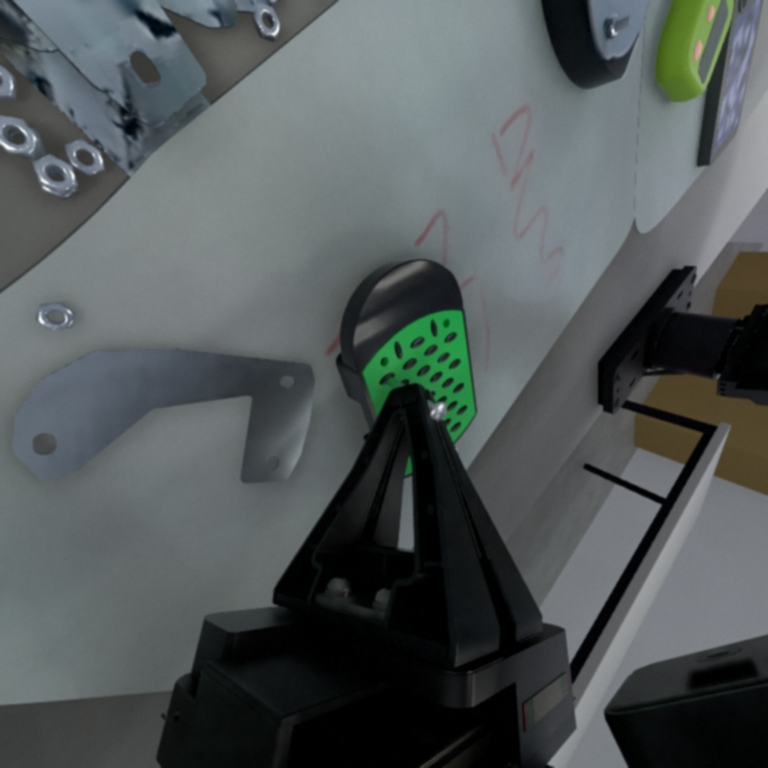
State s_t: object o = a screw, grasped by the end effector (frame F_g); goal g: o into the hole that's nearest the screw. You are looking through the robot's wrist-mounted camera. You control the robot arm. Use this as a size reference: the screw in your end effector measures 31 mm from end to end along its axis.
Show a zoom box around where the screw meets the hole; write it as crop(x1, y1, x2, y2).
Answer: crop(340, 330, 440, 430)
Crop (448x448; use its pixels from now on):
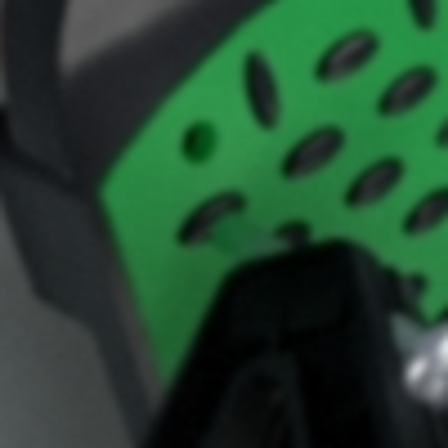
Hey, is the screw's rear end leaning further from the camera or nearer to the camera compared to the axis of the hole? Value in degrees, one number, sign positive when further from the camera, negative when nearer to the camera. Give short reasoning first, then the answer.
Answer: If it were straight, the screw would be seen about 43° from end-on
It's seen about 43° from end-on
Its rear end leans 43 - 43 = 0°
Answer: 0
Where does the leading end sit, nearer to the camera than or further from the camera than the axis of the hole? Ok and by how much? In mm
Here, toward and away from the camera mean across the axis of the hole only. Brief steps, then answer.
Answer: Leading end at [228, 231], hole at [199, 143]
Gap along the axis ≈ 4.5 mm
Pushed straight in, it lands at [199, 217]
Its miss has a component of 29.2 px further from the camera
Scale that way ≈ 7.88 px/mm
Offset = 29.2 / 7.88 = 3.7 mm
Answer: further, 3.7 mm
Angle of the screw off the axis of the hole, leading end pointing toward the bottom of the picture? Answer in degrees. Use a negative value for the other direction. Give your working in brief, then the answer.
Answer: Leading end at [228, 231]
20 mm back along its center line: [363, 318]
If it were straight, that would be at [375, 299]
The difference has a component of 22.3 px toward the bottom of the picture
At about 11.89 px/mm, that's 22.3 / 11.89 = 1.9 mm
Its rear end leans asin(1.9 / 20) = 5° that way, so its leading end points toward the top of the picture
Answer: -5
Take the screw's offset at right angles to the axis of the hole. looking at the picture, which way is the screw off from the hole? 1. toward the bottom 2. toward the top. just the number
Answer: 1
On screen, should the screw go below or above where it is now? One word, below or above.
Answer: above
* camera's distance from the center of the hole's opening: 14.3 cm
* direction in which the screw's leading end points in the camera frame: [-0.55, -0.37, 0.74]
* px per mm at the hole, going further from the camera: 8.0
